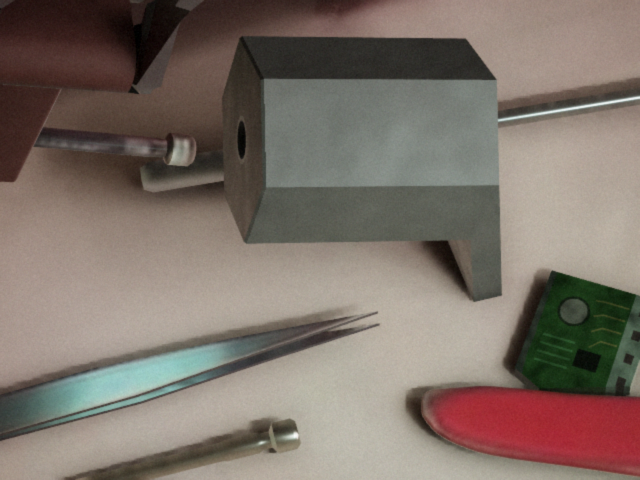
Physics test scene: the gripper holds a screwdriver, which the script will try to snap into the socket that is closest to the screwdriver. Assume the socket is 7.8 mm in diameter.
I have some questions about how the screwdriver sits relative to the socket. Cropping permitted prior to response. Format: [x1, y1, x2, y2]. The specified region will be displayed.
[30, 0, 330, 300]
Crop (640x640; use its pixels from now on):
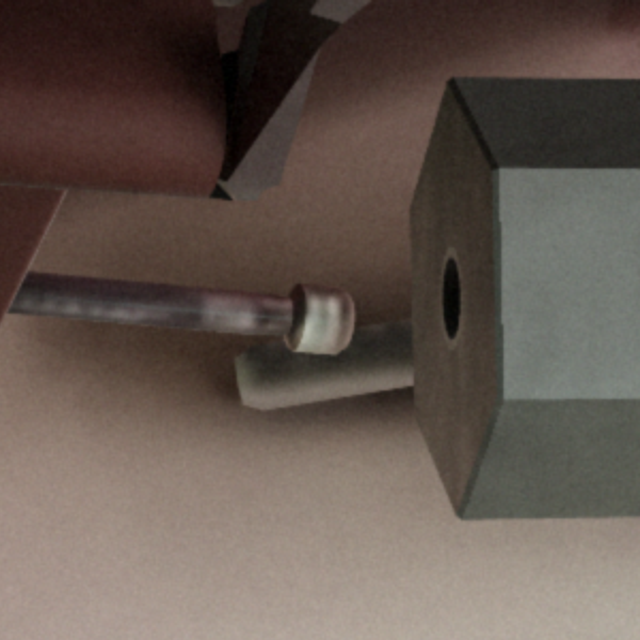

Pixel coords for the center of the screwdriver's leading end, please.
(345, 321)

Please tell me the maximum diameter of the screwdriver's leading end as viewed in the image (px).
68

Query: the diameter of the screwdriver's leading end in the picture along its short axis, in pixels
22

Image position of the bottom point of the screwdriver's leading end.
(343, 355)

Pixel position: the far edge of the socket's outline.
(442, 298)

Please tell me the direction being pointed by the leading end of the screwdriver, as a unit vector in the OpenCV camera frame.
[0.92, 0.07, 0.39]

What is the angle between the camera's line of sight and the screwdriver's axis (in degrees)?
71

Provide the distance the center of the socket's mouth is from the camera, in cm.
40.0 cm

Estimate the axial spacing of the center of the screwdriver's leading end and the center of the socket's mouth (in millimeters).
10.5

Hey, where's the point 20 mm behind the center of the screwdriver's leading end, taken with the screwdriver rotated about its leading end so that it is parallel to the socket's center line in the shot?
(132, 322)

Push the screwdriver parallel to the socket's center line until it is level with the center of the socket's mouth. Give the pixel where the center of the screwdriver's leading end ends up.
(455, 321)

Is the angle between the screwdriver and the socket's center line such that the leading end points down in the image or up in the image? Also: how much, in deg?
5° down

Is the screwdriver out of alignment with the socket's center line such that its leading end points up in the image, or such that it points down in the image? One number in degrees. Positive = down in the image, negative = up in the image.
5

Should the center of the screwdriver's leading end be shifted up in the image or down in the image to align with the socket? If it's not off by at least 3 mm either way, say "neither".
neither

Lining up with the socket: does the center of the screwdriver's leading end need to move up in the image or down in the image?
Up

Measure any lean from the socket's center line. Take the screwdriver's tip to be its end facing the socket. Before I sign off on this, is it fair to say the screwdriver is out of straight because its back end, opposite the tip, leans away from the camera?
No

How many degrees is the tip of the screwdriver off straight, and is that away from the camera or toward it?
8°, away from the camera
